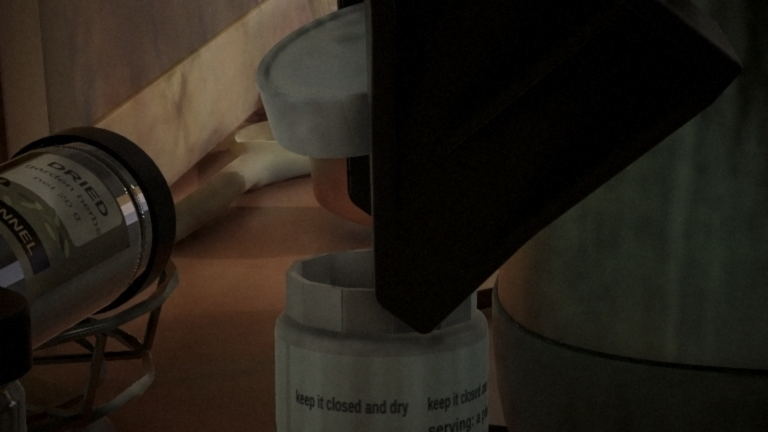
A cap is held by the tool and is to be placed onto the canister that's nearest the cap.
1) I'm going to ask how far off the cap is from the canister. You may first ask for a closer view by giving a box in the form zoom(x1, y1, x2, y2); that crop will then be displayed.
zoom(250, 0, 620, 370)
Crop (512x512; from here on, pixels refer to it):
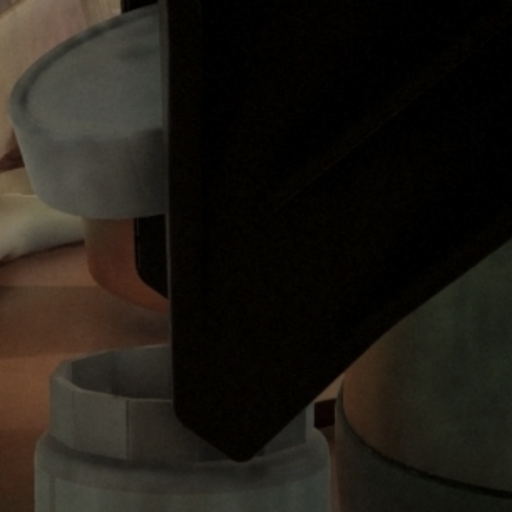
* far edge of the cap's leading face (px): (173, 81)
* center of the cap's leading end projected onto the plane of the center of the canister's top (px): (184, 387)

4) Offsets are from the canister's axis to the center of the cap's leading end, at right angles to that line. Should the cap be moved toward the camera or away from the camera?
away from the camera
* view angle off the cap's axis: 66.2°
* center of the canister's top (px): (182, 372)

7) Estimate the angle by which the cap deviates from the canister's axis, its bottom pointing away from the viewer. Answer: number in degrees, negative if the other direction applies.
15.1

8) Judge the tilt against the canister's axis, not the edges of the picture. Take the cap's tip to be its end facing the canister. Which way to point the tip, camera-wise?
Toward the camera.
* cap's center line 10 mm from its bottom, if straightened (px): (183, 67)
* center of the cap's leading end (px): (183, 142)
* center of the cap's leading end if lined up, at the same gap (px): (181, 130)

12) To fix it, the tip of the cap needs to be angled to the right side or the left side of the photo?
It needs to be angled to the left side.

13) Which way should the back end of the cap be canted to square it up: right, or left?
It should be canted right.
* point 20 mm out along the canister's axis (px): (181, 227)
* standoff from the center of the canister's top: 33 mm
